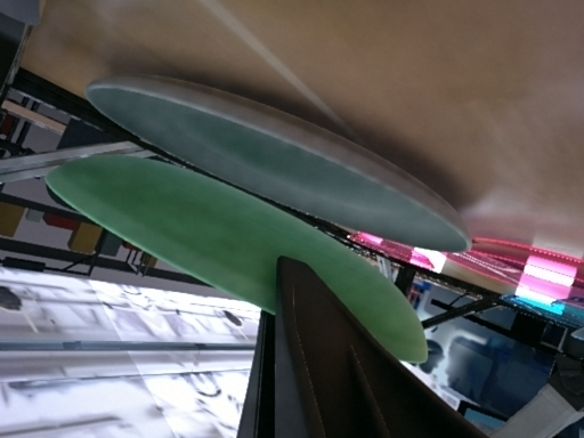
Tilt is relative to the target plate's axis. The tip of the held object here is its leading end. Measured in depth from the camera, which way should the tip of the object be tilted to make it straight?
Toward the camera

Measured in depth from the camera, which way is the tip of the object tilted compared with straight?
Away from the camera

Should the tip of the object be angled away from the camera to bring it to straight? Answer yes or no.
no

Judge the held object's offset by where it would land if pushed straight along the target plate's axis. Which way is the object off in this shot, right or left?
It's off to the right.

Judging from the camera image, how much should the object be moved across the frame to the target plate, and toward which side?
2.0 mm toward the left

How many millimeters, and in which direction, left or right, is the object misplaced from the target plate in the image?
2.0 mm, right

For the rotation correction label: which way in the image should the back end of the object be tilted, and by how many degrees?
Right, 4.7°

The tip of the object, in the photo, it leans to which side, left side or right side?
right

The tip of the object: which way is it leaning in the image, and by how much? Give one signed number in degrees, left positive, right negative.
-4.7°
